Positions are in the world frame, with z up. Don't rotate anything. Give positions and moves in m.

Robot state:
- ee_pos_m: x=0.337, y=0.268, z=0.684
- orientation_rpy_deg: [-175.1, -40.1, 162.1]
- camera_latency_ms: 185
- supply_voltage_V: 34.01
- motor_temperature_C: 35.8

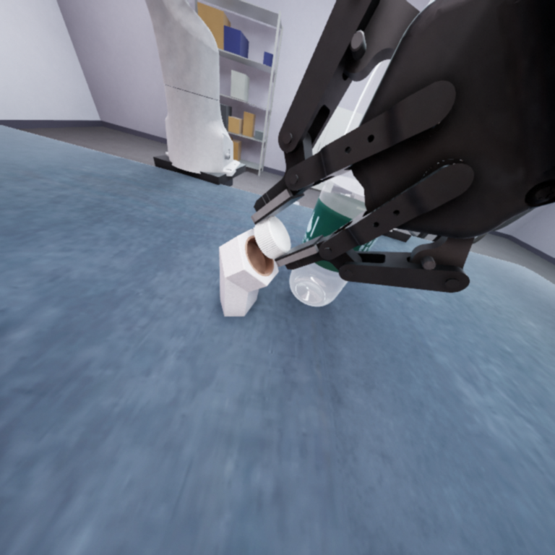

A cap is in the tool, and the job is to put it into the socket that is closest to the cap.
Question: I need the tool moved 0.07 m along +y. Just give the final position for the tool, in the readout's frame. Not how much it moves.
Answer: x=0.337, y=0.338, z=0.684
